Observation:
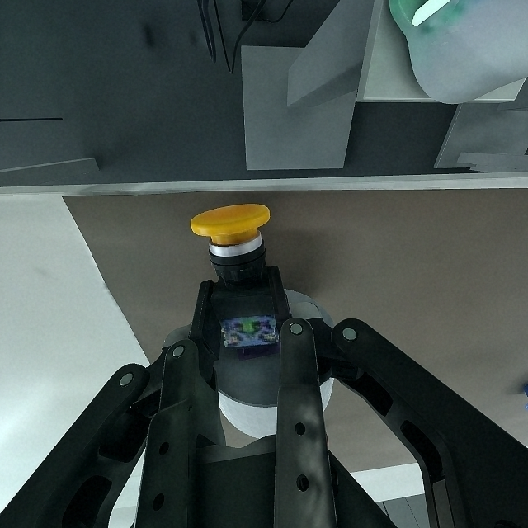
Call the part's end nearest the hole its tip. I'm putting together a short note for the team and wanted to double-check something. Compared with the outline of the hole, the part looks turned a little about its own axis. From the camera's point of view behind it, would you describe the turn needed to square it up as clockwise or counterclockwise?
Counterclockwise
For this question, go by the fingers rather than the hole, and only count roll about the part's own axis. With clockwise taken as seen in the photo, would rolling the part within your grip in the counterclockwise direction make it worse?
No
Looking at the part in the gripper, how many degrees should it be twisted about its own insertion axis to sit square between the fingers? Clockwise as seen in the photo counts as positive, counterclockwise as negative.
-4°
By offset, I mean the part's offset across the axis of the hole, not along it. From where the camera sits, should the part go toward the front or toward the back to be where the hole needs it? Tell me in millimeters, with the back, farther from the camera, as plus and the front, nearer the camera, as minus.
+3.7 mm
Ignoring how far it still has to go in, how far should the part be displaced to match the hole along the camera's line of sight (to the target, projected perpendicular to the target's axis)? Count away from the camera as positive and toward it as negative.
+3.7 mm
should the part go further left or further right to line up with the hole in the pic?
further right
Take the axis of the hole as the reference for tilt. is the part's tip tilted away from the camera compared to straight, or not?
no
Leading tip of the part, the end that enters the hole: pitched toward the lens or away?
Toward the lens
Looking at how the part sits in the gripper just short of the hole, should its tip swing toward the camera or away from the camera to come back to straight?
Its tip should swing 5° away from the camera.
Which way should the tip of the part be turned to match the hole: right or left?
Left
